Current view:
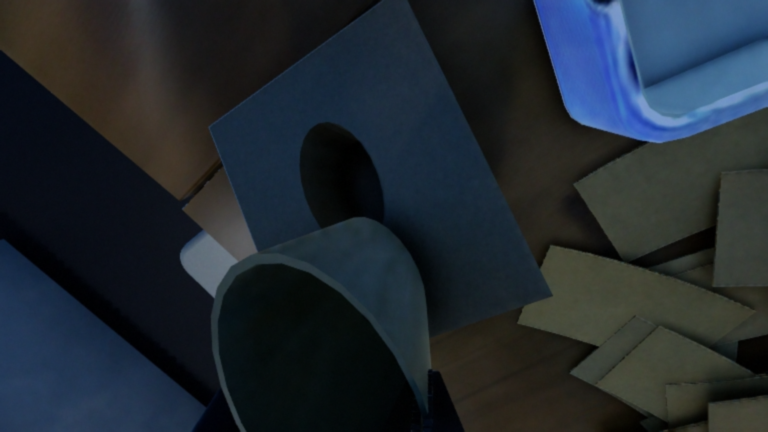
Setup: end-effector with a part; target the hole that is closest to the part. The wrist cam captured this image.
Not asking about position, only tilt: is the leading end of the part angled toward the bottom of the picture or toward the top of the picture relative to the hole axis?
up
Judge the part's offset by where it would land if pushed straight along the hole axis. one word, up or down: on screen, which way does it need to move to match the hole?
up
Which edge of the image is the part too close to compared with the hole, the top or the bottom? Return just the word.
bottom
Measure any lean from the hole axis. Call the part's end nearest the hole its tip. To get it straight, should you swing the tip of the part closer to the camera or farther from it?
closer
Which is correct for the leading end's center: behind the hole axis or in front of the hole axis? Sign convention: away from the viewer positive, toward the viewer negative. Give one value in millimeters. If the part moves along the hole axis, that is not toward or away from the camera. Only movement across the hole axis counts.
-10.9
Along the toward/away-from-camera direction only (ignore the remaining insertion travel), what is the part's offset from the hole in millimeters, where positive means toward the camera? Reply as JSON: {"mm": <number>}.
{"mm": 10.9}
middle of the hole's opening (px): (340, 186)
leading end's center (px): (380, 277)
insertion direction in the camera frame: [0.33, -0.03, 0.94]
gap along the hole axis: 6.8 mm
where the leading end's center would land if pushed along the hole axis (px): (388, 272)
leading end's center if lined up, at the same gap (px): (329, 184)
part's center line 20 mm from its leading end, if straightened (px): (349, 296)
